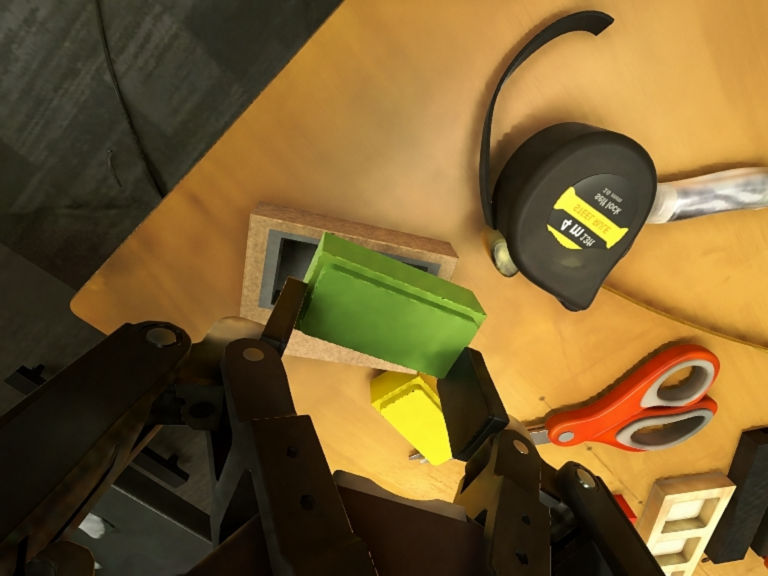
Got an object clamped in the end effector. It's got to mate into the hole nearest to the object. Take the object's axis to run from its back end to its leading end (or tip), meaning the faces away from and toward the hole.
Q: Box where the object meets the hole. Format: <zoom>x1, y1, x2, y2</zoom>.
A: <zoom>200, 60, 620, 480</zoom>
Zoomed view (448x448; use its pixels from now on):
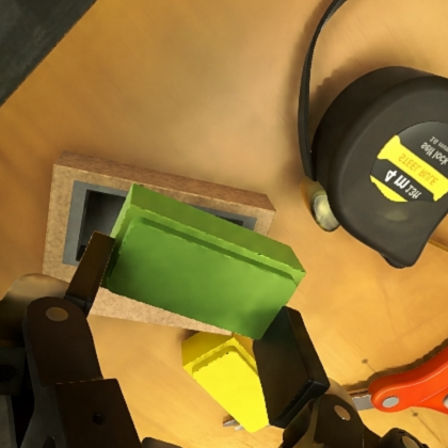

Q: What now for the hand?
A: Roll the object 11° counterclockwise, as seen from its back end. Move the object 14.9 mm left and 6.2 mm away from the camera. Then guide it straight in.

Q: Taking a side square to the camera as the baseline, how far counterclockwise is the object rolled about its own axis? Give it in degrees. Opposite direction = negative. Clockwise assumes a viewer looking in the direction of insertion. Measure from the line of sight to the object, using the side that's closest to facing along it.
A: -33
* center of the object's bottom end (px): (197, 251)
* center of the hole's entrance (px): (158, 241)
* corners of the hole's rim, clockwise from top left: (85, 188), (243, 221), (221, 286), (75, 260)
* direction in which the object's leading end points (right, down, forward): [-0.08, -0.46, 0.89]
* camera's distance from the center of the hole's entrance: 18.0 cm
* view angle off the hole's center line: 28°
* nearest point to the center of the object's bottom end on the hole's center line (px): (158, 268)
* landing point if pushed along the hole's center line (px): (193, 225)
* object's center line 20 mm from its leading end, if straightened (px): (201, 280)
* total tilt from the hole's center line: 1°
